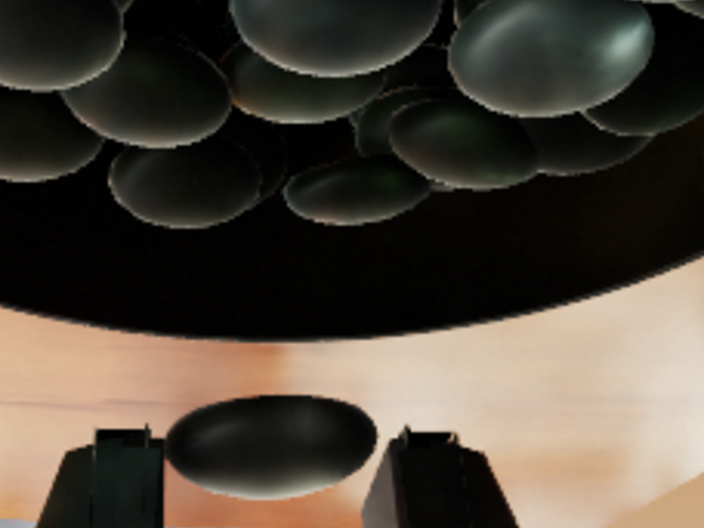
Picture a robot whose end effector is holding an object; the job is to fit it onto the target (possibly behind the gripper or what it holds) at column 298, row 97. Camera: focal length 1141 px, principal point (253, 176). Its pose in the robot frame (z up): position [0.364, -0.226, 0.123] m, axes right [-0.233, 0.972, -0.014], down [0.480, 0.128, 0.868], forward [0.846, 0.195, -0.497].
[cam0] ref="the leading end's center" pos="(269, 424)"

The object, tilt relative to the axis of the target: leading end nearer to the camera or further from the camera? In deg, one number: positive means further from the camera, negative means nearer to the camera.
0

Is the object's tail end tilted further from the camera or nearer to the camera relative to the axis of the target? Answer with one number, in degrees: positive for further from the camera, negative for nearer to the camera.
0

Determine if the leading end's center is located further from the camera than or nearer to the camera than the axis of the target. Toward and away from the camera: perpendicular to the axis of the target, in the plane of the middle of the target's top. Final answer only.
nearer

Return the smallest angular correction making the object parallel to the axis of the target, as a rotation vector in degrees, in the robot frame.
[4, 1, 0]

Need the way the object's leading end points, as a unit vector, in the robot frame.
[0.01, -0.06, -1.00]

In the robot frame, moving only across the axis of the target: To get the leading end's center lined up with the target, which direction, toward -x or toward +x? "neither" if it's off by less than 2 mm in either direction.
neither

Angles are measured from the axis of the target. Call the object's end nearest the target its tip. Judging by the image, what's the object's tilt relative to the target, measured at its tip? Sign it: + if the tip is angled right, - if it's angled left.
-4°

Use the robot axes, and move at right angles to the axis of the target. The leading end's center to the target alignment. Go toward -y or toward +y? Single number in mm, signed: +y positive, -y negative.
3.6
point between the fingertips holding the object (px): (268, 437)
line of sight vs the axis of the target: 56°
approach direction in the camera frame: [0.01, -0.87, 0.50]
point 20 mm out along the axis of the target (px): (299, 249)
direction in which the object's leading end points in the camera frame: [-0.05, -0.87, 0.50]
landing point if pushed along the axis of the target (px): (272, 87)
